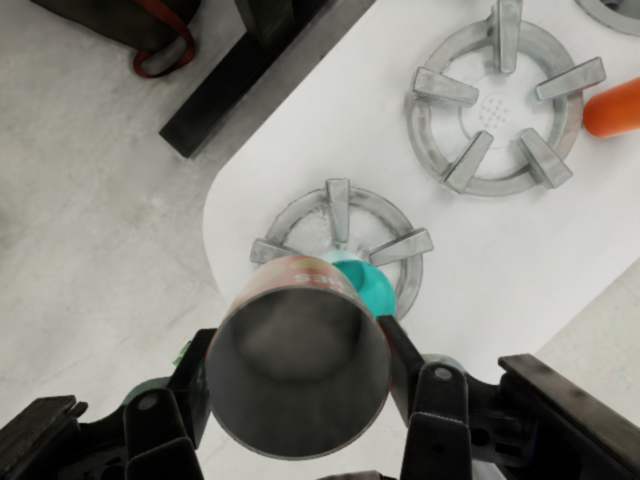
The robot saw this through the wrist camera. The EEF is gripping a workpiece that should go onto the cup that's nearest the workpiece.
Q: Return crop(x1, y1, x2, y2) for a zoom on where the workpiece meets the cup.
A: crop(100, 130, 450, 480)
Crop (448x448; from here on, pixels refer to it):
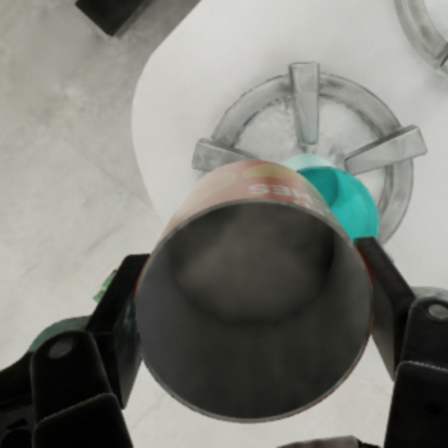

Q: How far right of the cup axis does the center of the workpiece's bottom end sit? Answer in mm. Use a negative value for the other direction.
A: -27

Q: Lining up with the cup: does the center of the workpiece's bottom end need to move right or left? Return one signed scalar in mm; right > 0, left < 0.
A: 27

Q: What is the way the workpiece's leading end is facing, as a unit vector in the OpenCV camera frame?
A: [-0.08, -0.14, 0.99]

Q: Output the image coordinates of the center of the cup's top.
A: x=320, y=224

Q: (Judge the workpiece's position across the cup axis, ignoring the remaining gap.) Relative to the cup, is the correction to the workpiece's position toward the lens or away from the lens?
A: Toward the lens

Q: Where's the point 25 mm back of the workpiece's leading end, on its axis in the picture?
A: x=254, y=266

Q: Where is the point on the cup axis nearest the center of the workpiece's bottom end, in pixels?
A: x=321, y=227

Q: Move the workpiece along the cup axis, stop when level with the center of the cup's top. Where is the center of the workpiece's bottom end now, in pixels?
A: x=253, y=236

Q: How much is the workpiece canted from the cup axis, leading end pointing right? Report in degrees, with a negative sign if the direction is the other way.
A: -4

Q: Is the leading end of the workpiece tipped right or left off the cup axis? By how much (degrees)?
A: 4° left

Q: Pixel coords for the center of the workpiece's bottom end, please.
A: x=253, y=239
